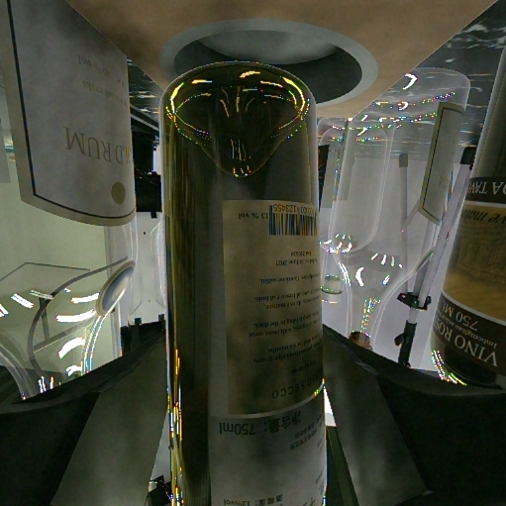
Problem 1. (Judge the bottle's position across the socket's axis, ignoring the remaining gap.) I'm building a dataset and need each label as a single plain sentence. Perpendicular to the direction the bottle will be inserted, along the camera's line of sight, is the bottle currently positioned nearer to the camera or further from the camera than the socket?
It is positioned further from the camera.

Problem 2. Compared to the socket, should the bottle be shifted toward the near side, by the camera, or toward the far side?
Toward the near side, 14.8 mm.

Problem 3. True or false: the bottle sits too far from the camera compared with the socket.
True

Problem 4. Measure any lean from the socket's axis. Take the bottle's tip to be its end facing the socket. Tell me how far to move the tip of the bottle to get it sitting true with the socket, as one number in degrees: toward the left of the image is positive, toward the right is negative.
-5°

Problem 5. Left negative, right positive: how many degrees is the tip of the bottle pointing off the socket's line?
-5°

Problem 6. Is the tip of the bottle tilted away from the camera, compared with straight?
Yes

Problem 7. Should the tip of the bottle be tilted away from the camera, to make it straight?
No

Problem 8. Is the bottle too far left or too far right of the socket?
left
